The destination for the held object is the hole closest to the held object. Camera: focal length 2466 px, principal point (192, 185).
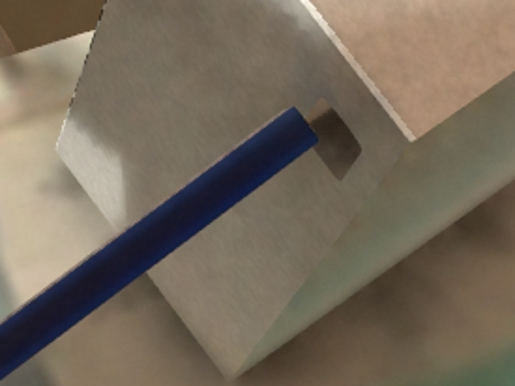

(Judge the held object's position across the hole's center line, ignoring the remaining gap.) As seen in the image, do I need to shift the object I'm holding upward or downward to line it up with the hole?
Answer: downward
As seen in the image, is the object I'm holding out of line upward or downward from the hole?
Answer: upward
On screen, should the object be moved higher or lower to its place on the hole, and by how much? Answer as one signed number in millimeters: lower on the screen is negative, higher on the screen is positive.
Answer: -3 mm
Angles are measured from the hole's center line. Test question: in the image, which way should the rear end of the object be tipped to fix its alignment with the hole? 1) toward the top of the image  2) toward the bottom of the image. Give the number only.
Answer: 1
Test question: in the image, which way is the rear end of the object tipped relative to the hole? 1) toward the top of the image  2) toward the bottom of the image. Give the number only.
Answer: 2
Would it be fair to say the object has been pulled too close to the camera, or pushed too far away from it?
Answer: pulled
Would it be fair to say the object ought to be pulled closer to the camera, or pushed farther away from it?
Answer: pushed
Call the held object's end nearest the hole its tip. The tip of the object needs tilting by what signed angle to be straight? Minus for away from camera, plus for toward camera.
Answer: -13°
